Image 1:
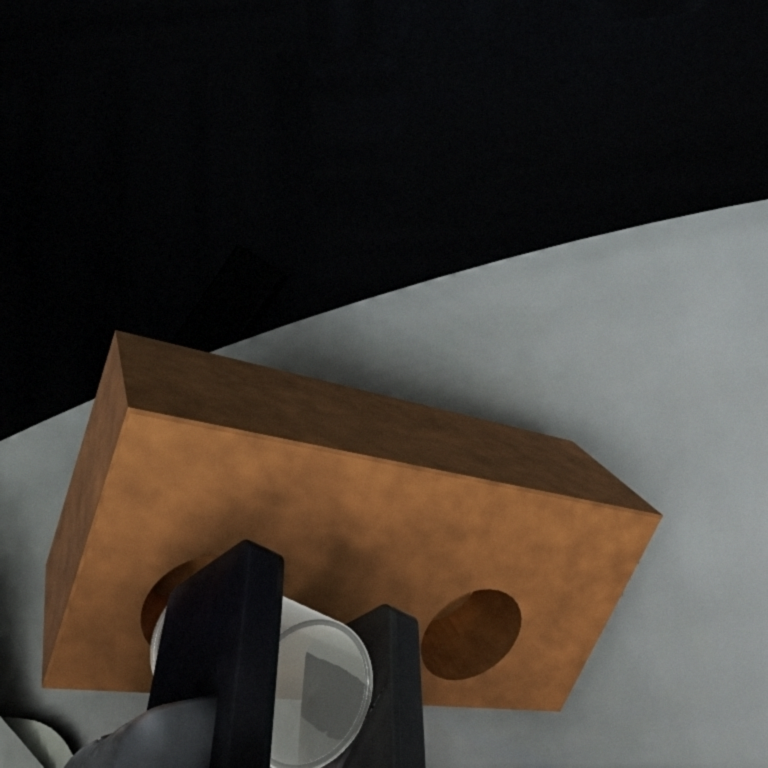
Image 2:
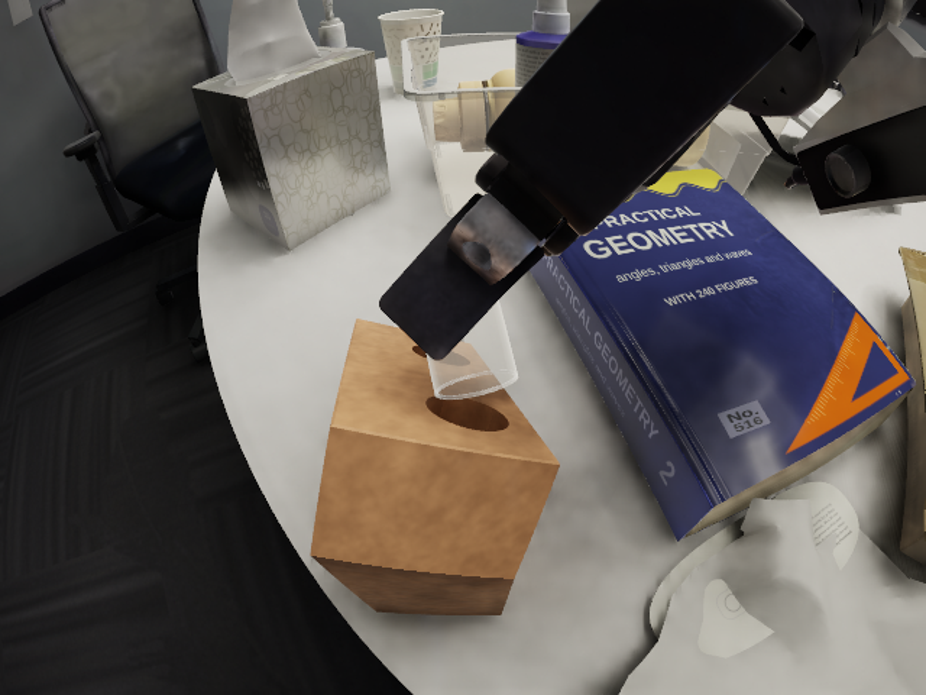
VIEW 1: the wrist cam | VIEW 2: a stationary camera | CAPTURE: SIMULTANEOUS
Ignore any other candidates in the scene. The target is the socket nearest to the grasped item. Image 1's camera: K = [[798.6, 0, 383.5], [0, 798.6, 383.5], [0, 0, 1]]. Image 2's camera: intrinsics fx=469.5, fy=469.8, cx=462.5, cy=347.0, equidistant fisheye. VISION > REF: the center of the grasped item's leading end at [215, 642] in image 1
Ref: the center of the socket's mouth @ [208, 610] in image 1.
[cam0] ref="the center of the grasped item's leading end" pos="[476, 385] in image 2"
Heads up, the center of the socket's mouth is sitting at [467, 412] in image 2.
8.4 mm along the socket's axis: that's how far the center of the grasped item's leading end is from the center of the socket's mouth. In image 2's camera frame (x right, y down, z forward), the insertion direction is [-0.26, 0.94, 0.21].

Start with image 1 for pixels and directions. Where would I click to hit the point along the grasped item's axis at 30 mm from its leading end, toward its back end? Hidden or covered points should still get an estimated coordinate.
[299, 688]

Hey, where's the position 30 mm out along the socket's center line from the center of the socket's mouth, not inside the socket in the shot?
[238, 731]

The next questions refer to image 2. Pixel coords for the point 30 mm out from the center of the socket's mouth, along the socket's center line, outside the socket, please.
[496, 311]

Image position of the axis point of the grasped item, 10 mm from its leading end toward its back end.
[468, 351]

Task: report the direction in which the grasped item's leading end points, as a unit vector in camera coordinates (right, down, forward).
[0.22, 0.96, 0.15]

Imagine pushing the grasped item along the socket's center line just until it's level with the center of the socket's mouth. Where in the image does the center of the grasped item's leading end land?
[468, 412]

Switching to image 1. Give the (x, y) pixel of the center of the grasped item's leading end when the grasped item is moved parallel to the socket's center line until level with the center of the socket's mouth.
[208, 612]

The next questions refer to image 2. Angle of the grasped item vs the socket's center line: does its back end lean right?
no

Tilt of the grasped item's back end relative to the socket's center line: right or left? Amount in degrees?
left, 28.0°

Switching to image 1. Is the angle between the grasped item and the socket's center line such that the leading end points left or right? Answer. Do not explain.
left

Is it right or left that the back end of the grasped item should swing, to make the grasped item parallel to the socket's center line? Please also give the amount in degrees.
left, 19.7°
